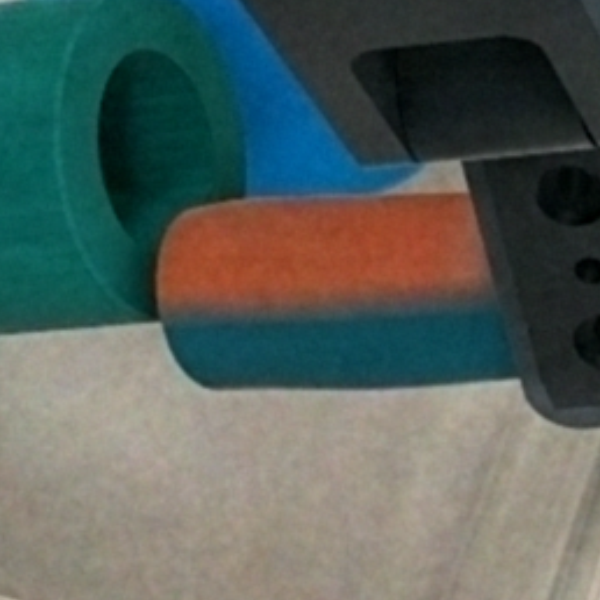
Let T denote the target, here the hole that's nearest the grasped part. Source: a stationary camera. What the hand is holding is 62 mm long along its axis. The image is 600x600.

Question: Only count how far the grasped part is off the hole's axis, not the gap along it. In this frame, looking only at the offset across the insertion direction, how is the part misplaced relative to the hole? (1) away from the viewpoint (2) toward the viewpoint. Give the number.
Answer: 1
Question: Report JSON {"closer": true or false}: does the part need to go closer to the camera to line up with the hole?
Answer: {"closer": true}
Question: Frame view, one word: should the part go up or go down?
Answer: up
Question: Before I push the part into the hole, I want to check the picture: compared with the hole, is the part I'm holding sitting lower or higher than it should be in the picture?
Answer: lower
